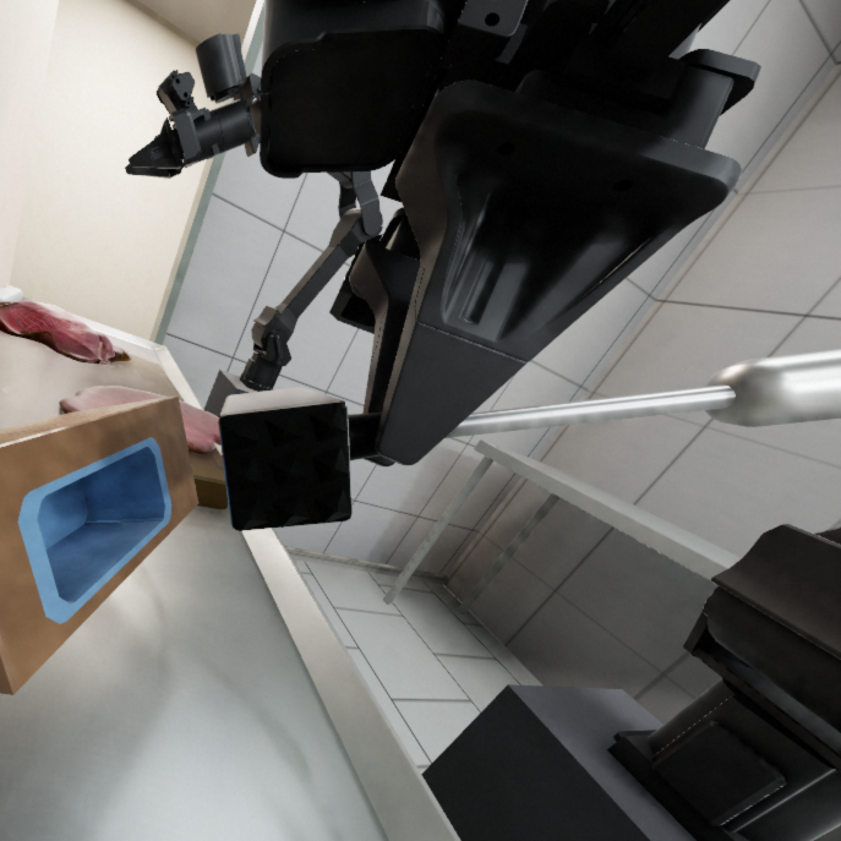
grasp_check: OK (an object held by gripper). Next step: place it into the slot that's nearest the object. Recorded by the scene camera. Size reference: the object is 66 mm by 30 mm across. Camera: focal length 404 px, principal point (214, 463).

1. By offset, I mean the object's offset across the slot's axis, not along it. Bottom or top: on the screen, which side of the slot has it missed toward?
top
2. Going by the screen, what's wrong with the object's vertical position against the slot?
It's high
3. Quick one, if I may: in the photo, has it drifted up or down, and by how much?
Up, 17 mm
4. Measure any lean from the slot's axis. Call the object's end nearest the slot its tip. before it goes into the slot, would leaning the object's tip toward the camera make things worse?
yes
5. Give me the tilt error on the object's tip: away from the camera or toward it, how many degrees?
Toward the camera, 15°
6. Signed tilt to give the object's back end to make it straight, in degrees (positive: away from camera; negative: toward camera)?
-15°
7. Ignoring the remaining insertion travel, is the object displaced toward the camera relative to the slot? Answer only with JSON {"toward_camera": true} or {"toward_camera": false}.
{"toward_camera": false}
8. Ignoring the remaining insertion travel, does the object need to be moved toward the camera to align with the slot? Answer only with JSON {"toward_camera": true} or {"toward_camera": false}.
{"toward_camera": true}
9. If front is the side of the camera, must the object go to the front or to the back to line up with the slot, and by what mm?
To the front, 3 mm.
